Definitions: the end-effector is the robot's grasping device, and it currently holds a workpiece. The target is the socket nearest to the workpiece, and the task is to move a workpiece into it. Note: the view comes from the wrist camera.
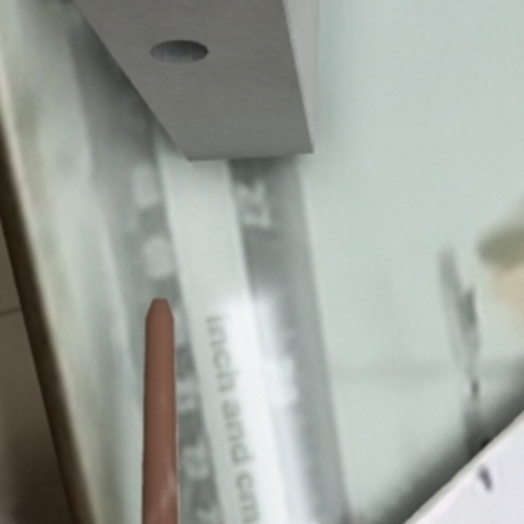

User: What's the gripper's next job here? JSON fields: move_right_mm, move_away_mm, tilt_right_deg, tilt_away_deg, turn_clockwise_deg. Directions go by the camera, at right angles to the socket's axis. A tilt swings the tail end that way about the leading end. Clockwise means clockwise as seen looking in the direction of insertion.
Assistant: {"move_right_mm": 2.1, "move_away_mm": -1.7, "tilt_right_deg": 0, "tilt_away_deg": 1, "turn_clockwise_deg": 0}
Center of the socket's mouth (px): (179, 52)
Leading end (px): (159, 299)
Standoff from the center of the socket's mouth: 23.4 mm
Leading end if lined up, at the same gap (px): (179, 297)
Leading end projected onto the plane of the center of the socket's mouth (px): (158, 58)
